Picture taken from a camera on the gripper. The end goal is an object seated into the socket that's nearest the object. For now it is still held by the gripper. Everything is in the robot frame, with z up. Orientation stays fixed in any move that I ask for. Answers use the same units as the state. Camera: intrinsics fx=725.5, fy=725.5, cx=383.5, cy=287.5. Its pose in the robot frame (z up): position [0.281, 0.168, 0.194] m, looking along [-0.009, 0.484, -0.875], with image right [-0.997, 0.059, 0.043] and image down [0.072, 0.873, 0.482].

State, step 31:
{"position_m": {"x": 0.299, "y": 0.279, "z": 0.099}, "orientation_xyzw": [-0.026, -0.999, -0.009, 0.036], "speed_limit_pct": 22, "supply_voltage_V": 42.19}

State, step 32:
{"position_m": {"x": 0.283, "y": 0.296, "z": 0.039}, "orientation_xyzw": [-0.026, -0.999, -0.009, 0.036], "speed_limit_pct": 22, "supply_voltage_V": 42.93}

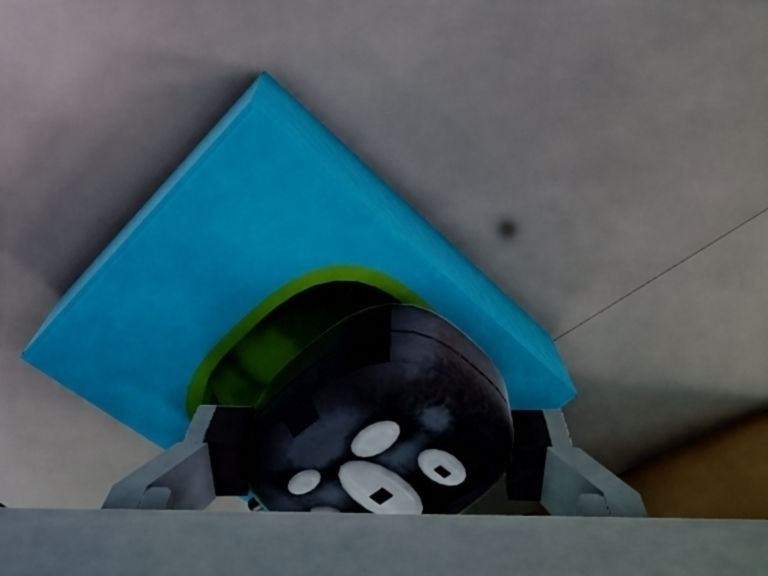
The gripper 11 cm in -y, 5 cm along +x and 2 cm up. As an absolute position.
{"x": 0.333, "y": 0.186, "z": 0.059}
